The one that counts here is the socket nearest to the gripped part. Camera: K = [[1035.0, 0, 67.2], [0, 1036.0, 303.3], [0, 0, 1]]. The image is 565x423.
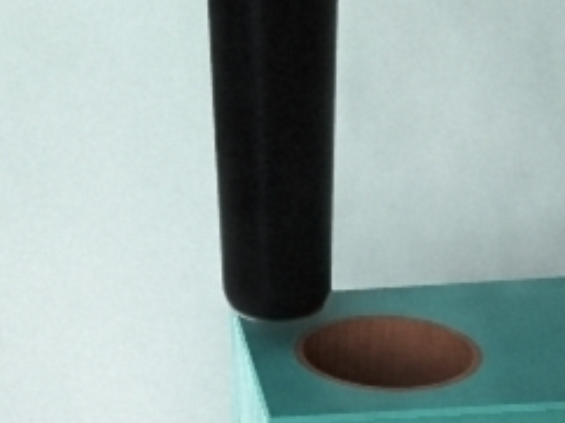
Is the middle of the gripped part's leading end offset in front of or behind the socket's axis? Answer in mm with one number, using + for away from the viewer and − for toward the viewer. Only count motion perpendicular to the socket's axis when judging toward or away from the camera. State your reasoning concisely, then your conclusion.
Leading end at x=276, y=313, socket at x=386, y=350
Gap along the axis ≈ 1.5 mm
Pushed straight in, it lands at x=276, y=326
Its miss has a component of 20.8 px away from the viewer
Scale that way ≈ 4.08 px/mm
Offset = 20.8 / 4.08 = 5.1 mm
So: 5.1

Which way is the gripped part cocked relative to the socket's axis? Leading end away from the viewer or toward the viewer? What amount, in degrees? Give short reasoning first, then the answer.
If it were straight, the gripped part would be seen about 67° from end-on
It's seen about 68° from end-on
Its rear end leans 68 - 67 = 1° away from the viewer, so its leading end points toward the viewer
So: Toward, 1°

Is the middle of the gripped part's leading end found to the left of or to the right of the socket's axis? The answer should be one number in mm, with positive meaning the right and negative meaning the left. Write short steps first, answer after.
Leading end at x=276, y=313, socket at x=386, y=350
Gap along the axis ≈ 1.5 mm
Pushed straight in, it lands at x=276, y=326
Its miss has a component of 109.6 px to the left
Scale that way ≈ 10.2 px/mm
Offset = 109.6 / 10.2 = 10.7 mm
So: -10.7

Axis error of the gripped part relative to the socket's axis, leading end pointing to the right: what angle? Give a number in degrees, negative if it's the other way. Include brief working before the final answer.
Leading end at x=276, y=313
20 mm back along its center line: x=273, y=122
If it were straight, that would be at x=276, y=123
The difference has a component of 3.1 px to the left
At about 10.5 px/mm, that's 3.1 / 10.5 = 0.3 mm
Its rear end leans asin(0.3 / 20) = 1° that way, so its leading end points to the right
So: 1

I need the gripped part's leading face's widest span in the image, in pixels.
97 px

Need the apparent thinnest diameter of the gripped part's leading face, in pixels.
36 px

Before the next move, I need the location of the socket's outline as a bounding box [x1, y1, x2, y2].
[302, 318, 473, 387]

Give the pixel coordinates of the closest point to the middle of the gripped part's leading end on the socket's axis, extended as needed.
x=386, y=336

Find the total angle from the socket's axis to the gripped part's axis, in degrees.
1°
